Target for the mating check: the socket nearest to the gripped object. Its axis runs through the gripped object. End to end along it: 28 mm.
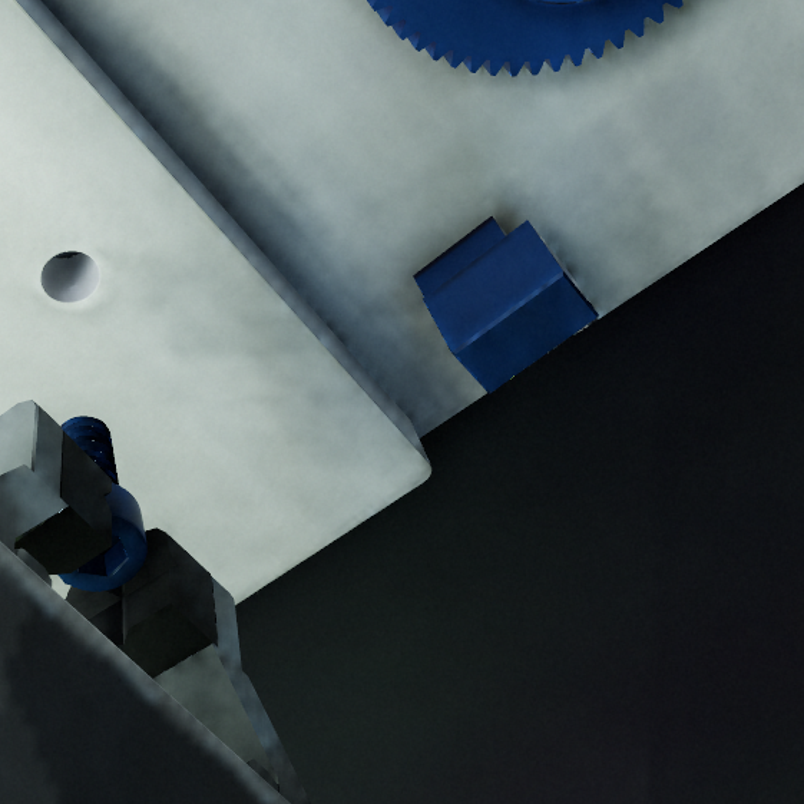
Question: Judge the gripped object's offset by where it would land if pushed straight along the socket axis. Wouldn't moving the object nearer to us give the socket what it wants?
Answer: Yes

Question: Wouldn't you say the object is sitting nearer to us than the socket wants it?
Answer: No

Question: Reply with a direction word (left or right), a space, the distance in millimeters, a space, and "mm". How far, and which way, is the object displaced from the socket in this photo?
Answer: left 2.3 mm
